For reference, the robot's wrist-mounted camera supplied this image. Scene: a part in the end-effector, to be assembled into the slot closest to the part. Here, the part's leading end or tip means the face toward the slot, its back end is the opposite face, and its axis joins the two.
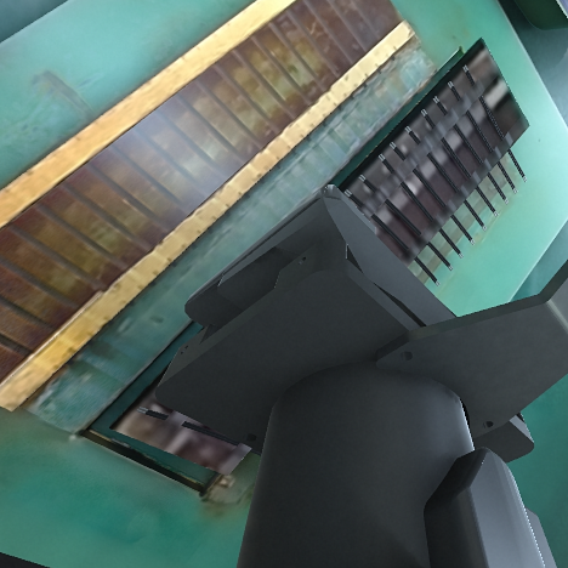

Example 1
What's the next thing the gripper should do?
Tilt the part's back end 6.9° toward the top of the picture, pivoting on its leading end. Then slide it straight in.
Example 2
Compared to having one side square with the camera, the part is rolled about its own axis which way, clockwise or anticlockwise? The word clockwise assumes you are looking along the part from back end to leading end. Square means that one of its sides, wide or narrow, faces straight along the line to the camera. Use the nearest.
clockwise
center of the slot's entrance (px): (347, 243)
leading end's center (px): (357, 246)
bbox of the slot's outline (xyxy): [79, 47, 509, 494]
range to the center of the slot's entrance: 20.8 cm
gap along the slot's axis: 18.7 mm
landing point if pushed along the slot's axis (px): (346, 243)
